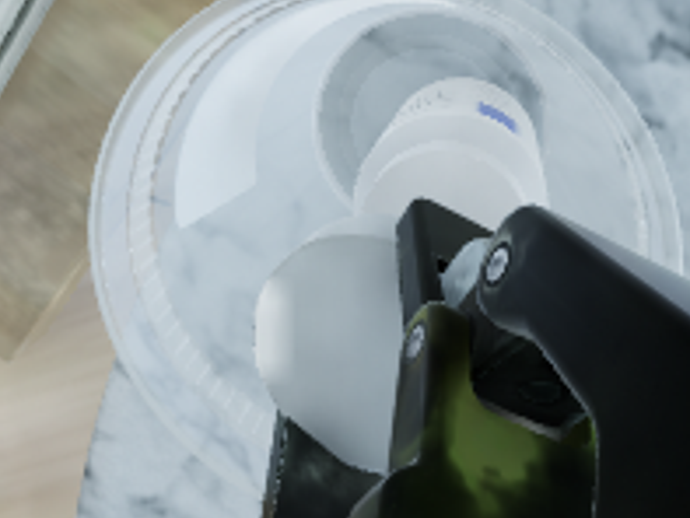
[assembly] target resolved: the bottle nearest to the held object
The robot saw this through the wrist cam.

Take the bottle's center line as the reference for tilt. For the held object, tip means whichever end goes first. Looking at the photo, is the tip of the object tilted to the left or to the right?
To the right.
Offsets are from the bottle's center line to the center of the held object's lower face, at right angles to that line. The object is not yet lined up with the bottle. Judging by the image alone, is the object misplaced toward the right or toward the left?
Toward the left
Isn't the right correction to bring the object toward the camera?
Yes
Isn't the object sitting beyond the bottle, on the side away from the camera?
Yes
